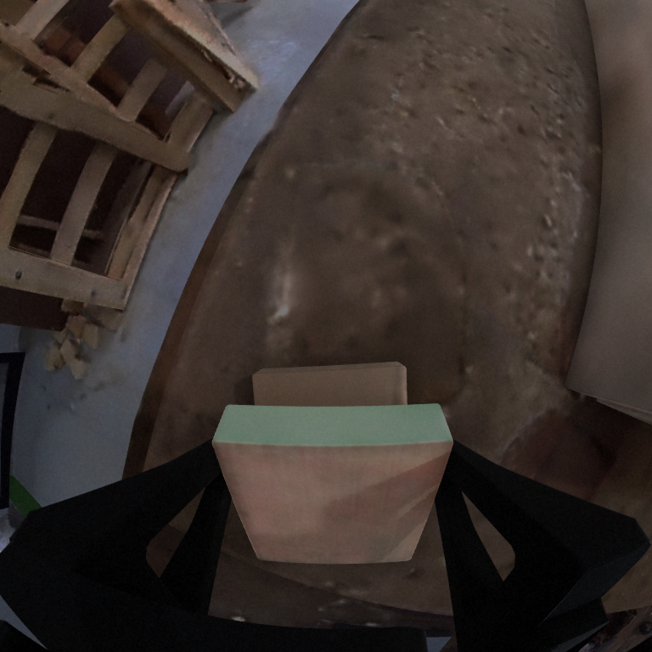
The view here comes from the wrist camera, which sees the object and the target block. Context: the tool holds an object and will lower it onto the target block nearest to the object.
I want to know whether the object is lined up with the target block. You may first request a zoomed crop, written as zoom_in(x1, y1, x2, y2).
zoom_in(210, 300, 540, 630)
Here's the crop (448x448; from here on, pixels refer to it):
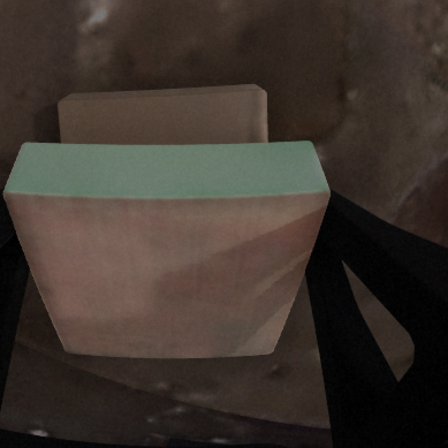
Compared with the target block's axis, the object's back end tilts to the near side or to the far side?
Far side
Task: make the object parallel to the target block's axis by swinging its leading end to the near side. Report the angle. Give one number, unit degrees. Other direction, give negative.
-26
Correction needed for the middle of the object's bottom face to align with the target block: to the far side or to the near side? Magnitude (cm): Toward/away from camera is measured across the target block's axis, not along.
0.07 cm to the near side
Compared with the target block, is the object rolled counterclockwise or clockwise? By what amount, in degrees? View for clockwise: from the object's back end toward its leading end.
2° clockwise
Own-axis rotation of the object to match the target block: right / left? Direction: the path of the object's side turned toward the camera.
Left
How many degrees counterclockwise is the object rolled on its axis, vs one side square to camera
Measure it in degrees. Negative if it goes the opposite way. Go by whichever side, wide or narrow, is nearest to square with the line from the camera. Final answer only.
1
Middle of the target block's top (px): (167, 215)
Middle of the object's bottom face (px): (168, 251)
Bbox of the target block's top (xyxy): [55, 87, 268, 313]
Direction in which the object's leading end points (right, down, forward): [0.03, -0.45, 0.89]
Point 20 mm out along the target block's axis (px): (167, 240)
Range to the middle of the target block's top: 16.0 cm
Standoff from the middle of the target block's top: 2.62 cm
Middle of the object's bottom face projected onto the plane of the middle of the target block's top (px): (169, 216)
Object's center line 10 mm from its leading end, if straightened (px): (168, 267)
